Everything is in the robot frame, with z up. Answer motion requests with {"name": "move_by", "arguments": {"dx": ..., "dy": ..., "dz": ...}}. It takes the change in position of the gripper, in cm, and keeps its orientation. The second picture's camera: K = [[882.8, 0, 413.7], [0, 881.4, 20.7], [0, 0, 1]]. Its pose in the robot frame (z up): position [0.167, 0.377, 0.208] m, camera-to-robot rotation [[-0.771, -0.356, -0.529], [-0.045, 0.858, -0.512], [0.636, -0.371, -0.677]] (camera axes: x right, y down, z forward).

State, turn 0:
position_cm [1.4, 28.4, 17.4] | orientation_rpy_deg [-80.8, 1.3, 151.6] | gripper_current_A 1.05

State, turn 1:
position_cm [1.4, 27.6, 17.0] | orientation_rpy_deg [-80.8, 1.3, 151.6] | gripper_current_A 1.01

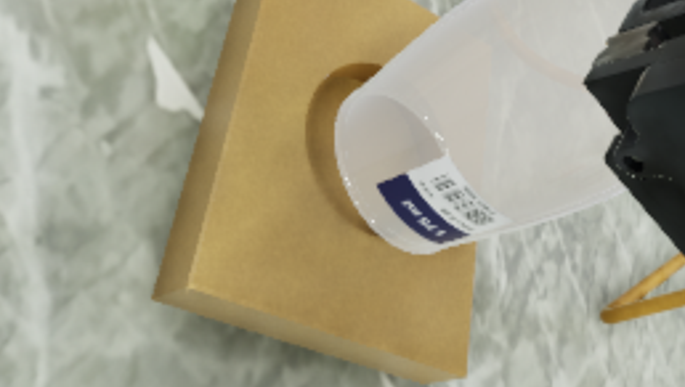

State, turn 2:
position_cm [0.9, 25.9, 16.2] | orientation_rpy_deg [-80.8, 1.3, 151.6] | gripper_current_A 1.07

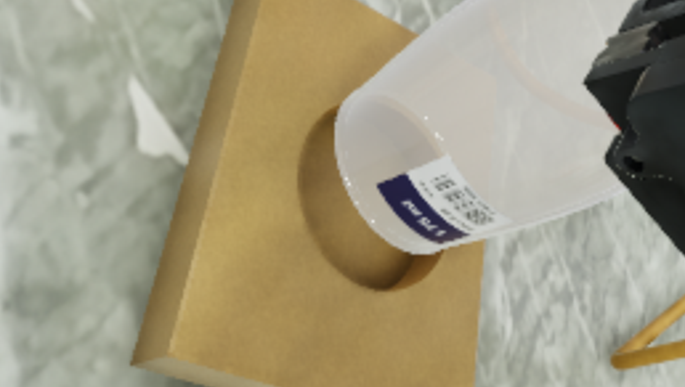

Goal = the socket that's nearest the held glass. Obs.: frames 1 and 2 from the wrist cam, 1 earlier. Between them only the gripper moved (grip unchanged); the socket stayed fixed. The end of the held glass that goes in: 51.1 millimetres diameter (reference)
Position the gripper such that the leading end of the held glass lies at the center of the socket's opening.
{"name": "move_by", "arguments": {"dx": 0.1, "dy": 0.5, "dz": -0.7}}
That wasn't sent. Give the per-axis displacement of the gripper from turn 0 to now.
[-0.5, -2.5, -1.2]
